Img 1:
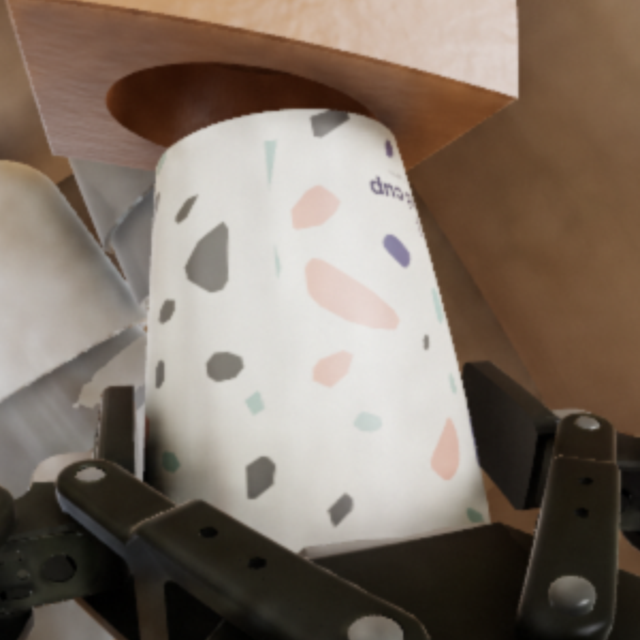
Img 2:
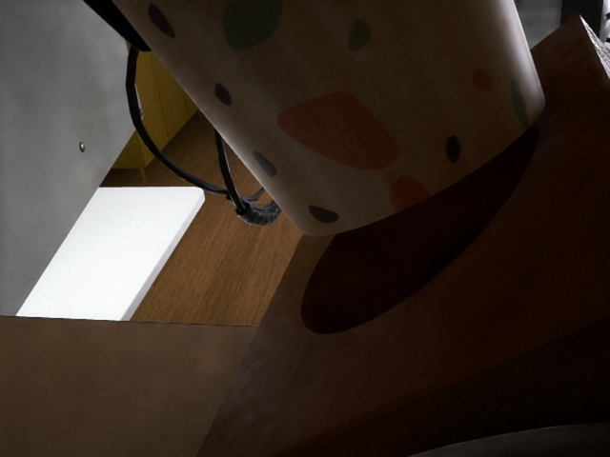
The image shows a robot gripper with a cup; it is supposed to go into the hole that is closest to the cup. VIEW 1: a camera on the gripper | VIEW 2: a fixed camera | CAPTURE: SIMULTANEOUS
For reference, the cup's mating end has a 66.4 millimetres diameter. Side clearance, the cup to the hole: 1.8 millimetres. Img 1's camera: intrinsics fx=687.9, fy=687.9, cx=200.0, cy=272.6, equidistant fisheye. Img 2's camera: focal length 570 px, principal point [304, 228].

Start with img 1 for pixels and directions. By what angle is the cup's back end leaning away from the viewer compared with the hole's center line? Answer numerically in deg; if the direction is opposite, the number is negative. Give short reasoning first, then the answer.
If it were straight, the cup would be seen about 72° from end-on
It's seen about 68° from end-on
Its back end leans 72 - 68 = 4° toward the viewer, so its leading end points away from the viewer
Final answer: -4
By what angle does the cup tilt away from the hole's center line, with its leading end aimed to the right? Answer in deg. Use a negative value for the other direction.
-13
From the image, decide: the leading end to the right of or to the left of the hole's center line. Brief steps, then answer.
Leading end at [276, 162], hole at [242, 124]
Gap along the axis ≈ 8.9 mm
Pushed straight in, it lands at [280, 129]
Its miss has a component of 38.2 px to the right
Scale that way ≈ 3.98 px/mm
Offset = 38.2 / 3.98 = 9.6 mm
Final answer: right
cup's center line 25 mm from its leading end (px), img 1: [287, 259]
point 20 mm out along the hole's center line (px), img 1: [231, 200]
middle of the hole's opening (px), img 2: [406, 213]
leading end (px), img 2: [412, 161]
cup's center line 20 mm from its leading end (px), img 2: [368, 82]
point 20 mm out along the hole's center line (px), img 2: [347, 154]
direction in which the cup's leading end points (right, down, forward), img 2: [0.52, 0.82, 0.24]
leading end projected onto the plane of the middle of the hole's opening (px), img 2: [438, 188]
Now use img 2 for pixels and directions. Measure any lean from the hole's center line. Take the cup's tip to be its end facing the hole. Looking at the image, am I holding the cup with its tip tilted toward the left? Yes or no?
Yes
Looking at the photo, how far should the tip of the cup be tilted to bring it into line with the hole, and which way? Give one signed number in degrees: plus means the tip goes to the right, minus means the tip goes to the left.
14°
